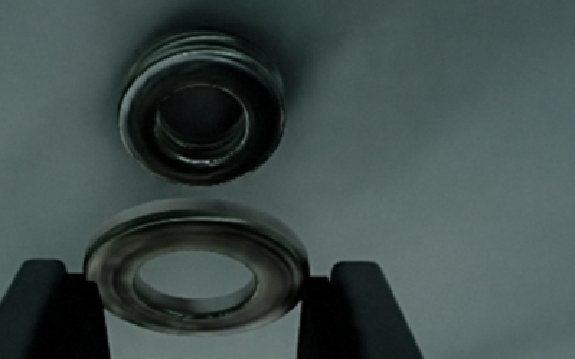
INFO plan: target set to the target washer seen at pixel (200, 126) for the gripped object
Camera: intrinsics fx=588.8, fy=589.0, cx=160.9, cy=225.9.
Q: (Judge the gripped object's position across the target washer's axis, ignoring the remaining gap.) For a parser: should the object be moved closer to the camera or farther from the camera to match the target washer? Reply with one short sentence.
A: It should be moved farther from the camera.
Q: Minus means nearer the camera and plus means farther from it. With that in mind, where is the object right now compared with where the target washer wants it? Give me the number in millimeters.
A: -0.7 mm
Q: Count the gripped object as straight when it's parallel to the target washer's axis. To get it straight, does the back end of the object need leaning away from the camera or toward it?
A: Toward the camera
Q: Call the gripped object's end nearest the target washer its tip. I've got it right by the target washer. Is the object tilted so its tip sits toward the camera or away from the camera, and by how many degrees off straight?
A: Tip toward the camera, 7°
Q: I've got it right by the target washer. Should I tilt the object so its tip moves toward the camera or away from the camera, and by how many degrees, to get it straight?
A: Tip away from the camera, 7°
